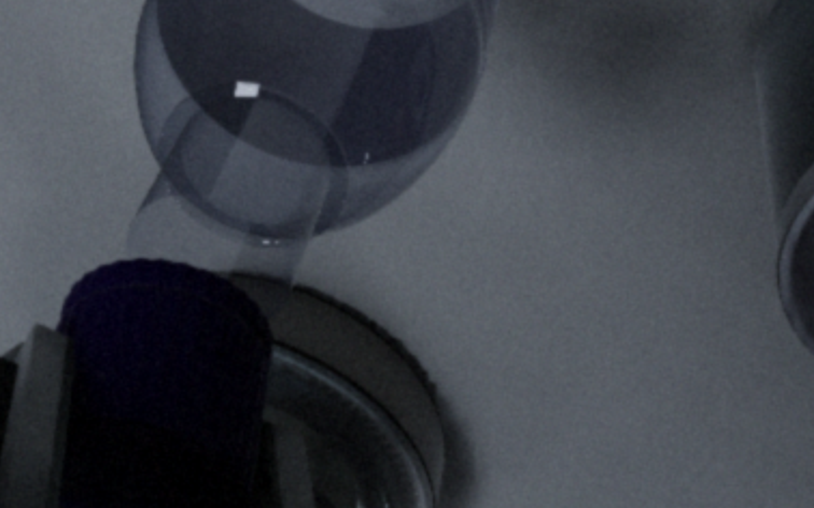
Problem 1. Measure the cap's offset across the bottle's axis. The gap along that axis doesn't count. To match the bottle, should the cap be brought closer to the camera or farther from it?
Closer
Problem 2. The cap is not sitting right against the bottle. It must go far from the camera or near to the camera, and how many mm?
Near to the camera, by 5.7 mm.
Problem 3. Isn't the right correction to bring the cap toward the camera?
Yes
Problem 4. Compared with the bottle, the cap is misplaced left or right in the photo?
Left
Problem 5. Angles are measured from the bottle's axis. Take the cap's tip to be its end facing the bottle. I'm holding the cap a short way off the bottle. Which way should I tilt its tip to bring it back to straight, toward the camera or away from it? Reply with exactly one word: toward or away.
away
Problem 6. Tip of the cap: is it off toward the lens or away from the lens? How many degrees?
Toward the lens, 6°
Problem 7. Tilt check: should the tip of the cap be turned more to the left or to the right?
right
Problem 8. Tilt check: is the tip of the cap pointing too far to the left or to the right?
left
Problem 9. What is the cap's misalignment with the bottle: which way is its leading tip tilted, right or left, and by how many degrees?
Left, 10 degrees
